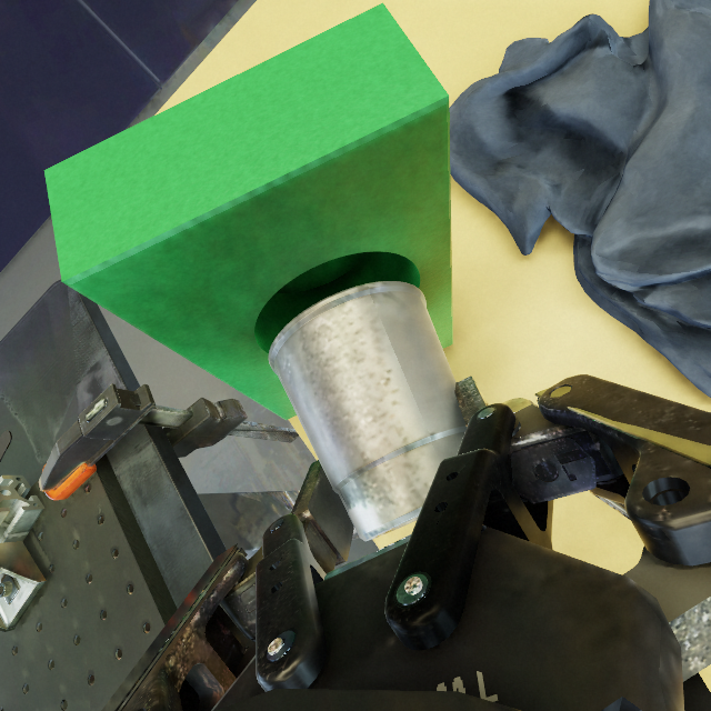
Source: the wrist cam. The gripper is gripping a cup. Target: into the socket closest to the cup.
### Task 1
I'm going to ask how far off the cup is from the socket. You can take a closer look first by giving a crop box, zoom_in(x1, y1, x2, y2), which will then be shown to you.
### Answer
zoom_in(150, 130, 520, 500)
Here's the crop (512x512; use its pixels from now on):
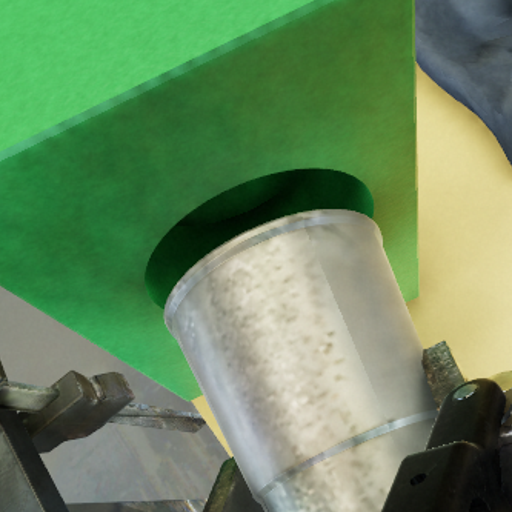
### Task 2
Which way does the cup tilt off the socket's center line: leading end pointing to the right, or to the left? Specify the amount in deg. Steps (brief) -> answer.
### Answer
Leading end at [274, 282]
50 mm back along its center line: [349, 446]
If it were straight, that would be at [347, 447]
The difference has a component of 2.4 px to the right
At about 3.99 px/mm, that's 2.4 / 3.99 = 0.6 mm
Its back end leans asin(0.6 / 50) = 1° that way, so its leading end points to the left
Answer: left, 1 deg
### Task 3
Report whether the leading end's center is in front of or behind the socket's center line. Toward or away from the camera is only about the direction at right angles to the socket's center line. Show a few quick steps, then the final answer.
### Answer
Leading end at [274, 282], socket at [263, 253]
Gap along the axis ≈ 7.2 mm
Pushed straight in, it lands at [265, 261]
Its miss has a component of 7.9 px away from the viewer
Scale that way ≈ 1.68 px/mm
Offset = 7.9 / 1.68 = 4.7 mm
Answer: behind
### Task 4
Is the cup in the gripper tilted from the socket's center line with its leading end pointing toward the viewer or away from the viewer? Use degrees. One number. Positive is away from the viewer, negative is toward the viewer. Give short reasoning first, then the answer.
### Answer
Leading end at [274, 282]
50 mm back along its center line: [349, 446]
If it were straight, that would be at [347, 447]
The difference has a component of 0.7 px away from the viewer
At about 0.7 px/mm, that's 0.7 / 0.7 = 1.0 mm
Its back end leans asin(1.0 / 50) = 1° that way, so its leading end points toward the viewer
Answer: -1
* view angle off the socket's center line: 62 deg
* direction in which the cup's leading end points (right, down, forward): [-0.38, -0.85, 0.37]
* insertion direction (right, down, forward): [-0.37, -0.84, 0.39]
